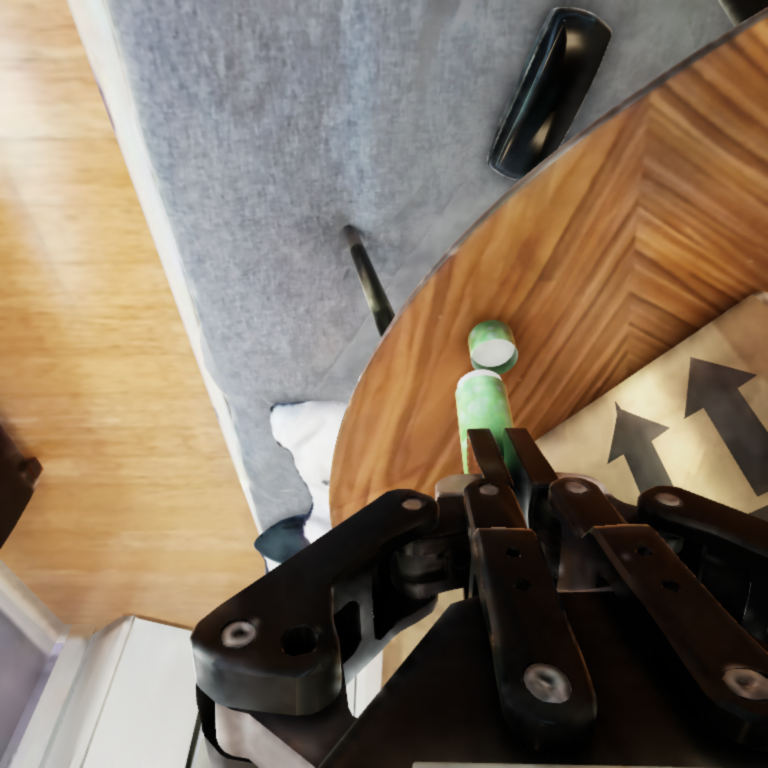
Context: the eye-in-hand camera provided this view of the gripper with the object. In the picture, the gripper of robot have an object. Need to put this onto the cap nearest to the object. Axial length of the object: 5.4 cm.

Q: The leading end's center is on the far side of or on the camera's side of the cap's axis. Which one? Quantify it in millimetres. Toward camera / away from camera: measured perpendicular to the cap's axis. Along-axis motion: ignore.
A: 4 mm to the camera's side
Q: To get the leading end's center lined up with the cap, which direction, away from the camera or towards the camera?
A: away
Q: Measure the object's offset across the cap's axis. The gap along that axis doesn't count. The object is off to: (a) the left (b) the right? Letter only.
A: a
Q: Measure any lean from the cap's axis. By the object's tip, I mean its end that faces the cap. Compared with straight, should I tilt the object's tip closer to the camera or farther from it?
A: Farther from the camera.
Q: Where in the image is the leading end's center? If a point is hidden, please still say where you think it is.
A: (479, 382)
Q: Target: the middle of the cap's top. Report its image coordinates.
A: (492, 350)
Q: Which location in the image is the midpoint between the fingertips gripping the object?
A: (493, 455)
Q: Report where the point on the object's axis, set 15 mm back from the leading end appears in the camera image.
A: (484, 415)
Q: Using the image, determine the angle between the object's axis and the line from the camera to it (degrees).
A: 49
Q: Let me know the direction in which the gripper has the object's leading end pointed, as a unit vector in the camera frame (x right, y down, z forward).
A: [0.00, -0.74, 0.67]
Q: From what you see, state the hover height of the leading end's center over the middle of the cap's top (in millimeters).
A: 22
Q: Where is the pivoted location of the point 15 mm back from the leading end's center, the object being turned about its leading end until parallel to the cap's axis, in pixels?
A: (484, 411)
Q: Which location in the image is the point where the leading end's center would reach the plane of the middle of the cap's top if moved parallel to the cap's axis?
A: (472, 346)
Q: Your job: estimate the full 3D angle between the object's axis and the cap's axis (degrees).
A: 8
